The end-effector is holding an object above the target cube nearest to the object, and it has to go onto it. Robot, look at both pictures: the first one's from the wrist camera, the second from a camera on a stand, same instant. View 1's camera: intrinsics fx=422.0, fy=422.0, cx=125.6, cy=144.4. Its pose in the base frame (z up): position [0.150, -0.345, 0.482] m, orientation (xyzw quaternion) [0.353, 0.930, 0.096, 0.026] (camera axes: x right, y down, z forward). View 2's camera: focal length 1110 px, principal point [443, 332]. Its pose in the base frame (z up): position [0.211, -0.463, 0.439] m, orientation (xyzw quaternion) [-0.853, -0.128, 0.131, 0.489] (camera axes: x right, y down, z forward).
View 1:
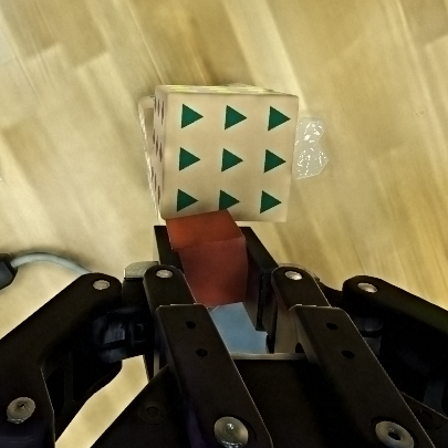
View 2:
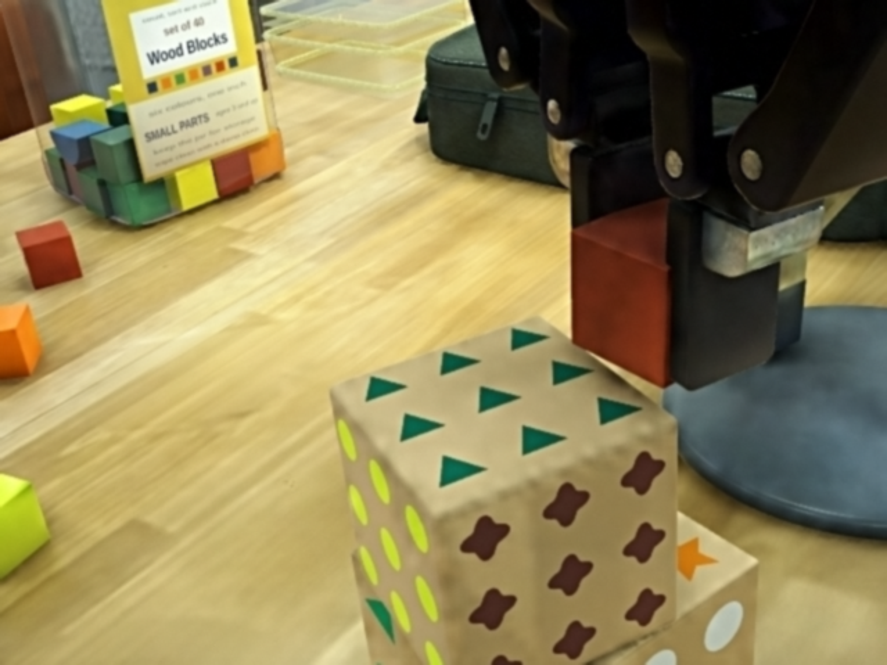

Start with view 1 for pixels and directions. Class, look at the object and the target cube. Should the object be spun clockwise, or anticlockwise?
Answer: clockwise
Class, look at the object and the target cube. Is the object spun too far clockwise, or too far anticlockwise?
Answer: anticlockwise
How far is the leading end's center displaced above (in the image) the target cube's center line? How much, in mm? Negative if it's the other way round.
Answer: -32.3
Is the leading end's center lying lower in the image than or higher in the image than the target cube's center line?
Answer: lower
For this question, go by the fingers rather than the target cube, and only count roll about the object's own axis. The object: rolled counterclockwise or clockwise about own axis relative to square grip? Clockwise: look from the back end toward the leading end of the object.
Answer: counterclockwise
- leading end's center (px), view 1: [200, 241]
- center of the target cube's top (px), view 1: [229, 160]
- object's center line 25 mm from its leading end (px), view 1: [213, 274]
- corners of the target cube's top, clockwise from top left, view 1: [167, 93], [301, 96], [287, 223], [161, 220]
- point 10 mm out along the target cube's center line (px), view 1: [236, 166]
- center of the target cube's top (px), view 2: [494, 398]
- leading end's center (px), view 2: [657, 344]
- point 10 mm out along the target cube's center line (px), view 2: [490, 356]
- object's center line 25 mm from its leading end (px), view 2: [661, 232]
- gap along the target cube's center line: 6.8 mm
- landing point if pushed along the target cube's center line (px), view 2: [657, 372]
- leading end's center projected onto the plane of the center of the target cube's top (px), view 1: [197, 235]
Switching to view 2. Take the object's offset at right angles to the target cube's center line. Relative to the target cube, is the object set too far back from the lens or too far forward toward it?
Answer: Too far back from the lens, 7.3 mm.
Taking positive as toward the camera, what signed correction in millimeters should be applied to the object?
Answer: +7.3 mm
